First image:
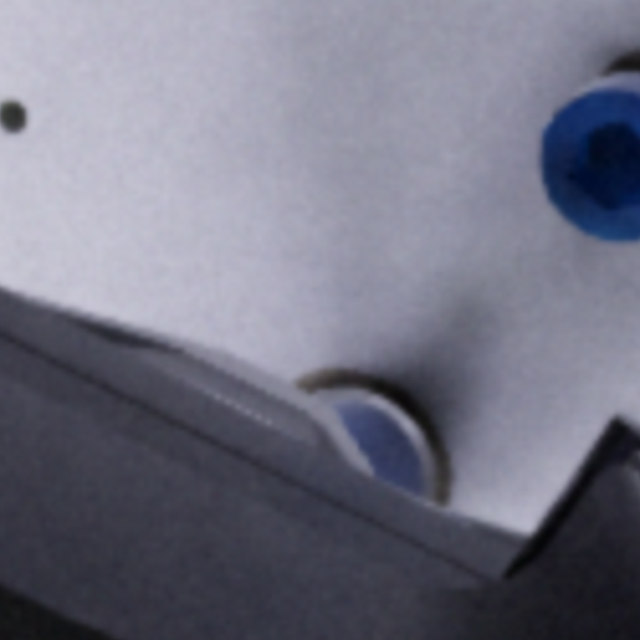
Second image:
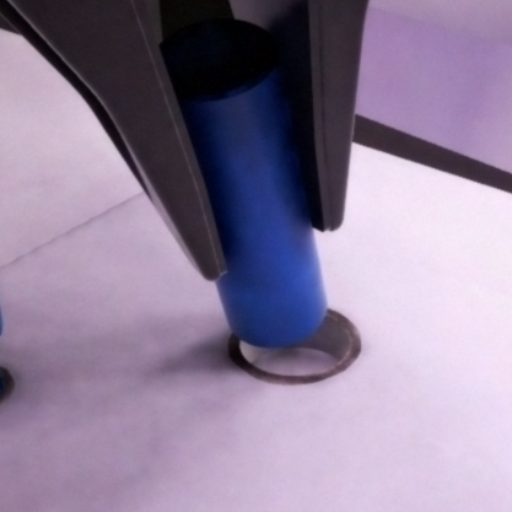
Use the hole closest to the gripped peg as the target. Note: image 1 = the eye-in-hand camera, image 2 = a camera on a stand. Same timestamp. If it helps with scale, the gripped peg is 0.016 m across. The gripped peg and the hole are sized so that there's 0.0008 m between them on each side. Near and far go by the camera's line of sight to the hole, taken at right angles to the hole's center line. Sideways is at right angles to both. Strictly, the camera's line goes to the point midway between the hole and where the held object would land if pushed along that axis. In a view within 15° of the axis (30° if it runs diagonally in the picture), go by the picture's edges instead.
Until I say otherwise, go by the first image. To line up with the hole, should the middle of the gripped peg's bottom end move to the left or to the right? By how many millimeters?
Left, 0.5 mm
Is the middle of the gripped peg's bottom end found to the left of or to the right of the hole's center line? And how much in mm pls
Right, 0.5 mm
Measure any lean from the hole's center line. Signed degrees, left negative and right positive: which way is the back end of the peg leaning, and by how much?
-13.6°
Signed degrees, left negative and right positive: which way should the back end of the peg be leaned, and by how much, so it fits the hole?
+13.6°
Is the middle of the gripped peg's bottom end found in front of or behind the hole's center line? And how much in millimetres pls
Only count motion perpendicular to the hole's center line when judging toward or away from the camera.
In front, 2.7 mm
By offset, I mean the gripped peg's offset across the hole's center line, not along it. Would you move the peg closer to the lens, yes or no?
No
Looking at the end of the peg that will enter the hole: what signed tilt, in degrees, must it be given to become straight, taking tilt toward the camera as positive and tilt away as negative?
11.1°
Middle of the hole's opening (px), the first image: (354, 467)
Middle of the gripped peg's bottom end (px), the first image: (350, 479)
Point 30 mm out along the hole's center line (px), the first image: (232, 601)
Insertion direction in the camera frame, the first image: [0.43, -0.41, 0.81]
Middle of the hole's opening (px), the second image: (295, 341)
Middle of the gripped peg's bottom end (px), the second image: (277, 309)
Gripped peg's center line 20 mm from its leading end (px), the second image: (254, 221)
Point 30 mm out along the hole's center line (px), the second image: (292, 175)
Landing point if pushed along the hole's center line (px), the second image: (278, 342)
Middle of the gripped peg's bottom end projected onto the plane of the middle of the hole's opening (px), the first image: (373, 454)
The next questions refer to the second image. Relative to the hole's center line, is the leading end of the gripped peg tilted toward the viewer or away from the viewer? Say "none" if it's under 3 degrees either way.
Away
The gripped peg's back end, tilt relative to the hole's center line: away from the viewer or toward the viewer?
Toward
